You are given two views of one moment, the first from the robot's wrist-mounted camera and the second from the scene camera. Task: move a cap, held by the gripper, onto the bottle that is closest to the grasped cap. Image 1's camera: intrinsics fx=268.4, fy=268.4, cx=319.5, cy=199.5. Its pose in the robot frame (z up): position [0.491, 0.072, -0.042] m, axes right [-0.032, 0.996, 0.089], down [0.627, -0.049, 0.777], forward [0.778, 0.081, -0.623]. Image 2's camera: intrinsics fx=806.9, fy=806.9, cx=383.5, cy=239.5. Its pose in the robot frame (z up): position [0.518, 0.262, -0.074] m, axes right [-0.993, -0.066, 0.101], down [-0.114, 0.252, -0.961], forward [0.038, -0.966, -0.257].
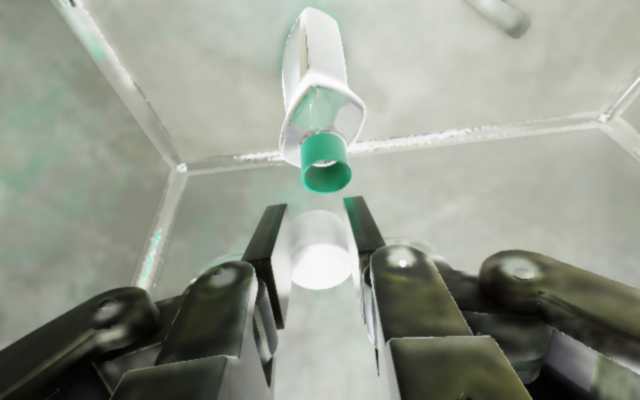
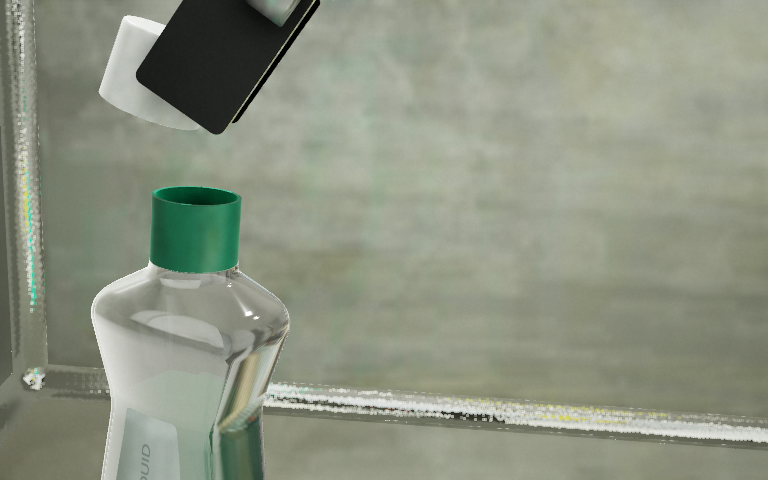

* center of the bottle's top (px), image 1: (326, 177)
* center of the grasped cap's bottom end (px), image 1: (316, 233)
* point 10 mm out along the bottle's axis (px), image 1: (329, 196)
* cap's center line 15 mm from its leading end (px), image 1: (320, 261)
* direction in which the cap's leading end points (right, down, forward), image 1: [-0.09, -0.56, 0.82]
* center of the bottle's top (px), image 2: (197, 195)
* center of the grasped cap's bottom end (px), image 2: (150, 109)
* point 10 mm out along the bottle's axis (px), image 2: (199, 152)
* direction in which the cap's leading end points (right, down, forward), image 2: [-0.39, 0.89, 0.25]
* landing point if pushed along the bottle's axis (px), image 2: (148, 184)
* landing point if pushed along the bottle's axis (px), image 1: (313, 199)

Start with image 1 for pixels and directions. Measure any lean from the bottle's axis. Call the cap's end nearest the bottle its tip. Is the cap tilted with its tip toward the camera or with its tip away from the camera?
It's tilted 17° with its tip away from the camera.

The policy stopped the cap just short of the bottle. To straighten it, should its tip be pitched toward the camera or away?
Its tip should be pitched toward the camera.

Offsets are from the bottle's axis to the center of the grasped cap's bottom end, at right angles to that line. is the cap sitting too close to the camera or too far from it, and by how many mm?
too far from the camera, 12.7 mm

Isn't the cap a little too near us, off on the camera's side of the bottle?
No

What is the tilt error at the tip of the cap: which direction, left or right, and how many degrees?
Left, 2°

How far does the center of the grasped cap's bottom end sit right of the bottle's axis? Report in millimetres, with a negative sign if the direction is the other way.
-6.5

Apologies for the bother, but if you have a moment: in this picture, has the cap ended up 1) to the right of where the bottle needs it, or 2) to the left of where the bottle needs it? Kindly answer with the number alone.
2
